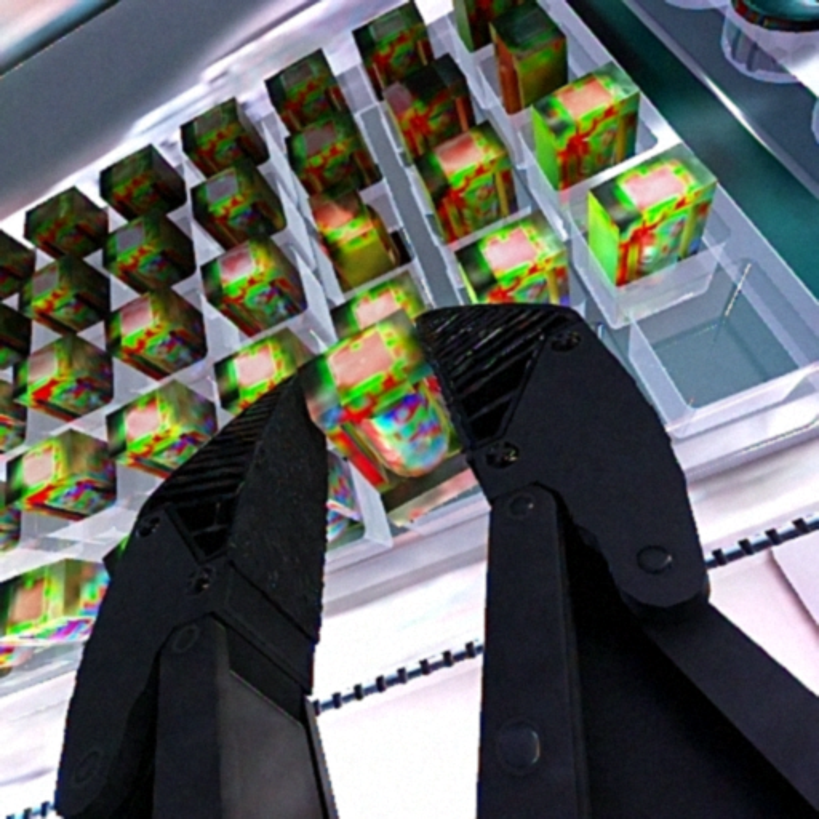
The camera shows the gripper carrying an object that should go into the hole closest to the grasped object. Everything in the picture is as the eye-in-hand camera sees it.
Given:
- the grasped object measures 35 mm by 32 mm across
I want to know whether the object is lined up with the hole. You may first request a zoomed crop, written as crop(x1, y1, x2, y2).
crop(300, 330, 600, 630)
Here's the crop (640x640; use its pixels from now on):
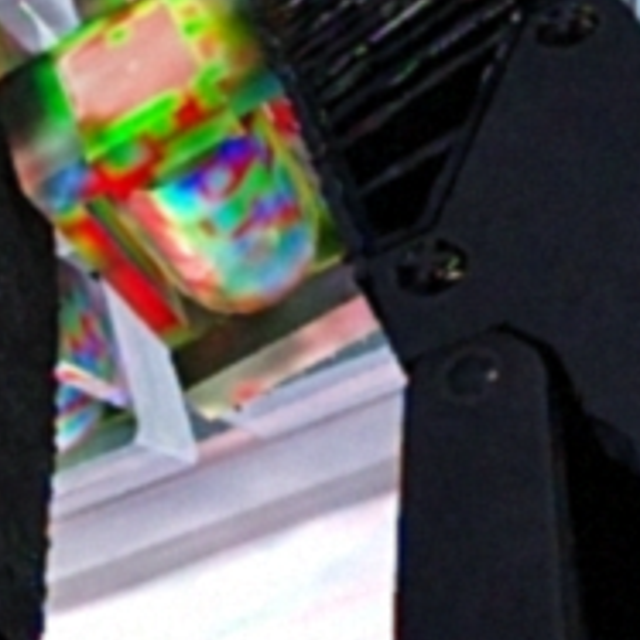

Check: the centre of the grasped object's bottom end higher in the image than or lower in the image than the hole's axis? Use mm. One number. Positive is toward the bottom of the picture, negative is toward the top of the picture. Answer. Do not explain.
7.1

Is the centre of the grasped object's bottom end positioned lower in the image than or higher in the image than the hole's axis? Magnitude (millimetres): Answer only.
7.1 mm lower

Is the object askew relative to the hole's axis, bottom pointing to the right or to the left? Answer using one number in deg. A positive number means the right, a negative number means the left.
4

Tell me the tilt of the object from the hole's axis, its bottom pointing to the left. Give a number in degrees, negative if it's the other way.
-4

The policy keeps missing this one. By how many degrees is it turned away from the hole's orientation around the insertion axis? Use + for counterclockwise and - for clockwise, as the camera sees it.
9°

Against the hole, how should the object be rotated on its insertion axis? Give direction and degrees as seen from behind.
Clockwise 9°

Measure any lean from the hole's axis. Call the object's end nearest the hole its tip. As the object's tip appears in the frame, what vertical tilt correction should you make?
Tip tilted up

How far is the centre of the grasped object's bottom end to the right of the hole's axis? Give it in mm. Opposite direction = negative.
1.9

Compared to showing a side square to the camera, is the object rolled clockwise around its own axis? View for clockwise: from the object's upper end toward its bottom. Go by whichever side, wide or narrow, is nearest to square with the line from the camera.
Yes

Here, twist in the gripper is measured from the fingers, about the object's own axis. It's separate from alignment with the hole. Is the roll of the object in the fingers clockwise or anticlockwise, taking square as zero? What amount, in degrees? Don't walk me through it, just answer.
8 degrees anticlockwise

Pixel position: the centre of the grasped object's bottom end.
(278,288)

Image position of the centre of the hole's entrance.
(275,255)

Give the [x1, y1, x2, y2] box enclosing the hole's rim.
[128, 99, 444, 422]

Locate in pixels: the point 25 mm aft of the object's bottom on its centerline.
(214,195)

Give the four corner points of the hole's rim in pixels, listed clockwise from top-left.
(128,194), (352,99), (444,325), (192,422)

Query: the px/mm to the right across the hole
6.2

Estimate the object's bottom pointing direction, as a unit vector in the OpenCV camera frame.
[0.37, 0.57, 0.74]

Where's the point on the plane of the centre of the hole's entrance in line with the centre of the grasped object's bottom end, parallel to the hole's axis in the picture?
(288,297)

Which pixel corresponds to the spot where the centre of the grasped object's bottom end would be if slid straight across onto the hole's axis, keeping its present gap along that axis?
(265,244)

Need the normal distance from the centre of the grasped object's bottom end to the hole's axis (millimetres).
7.4
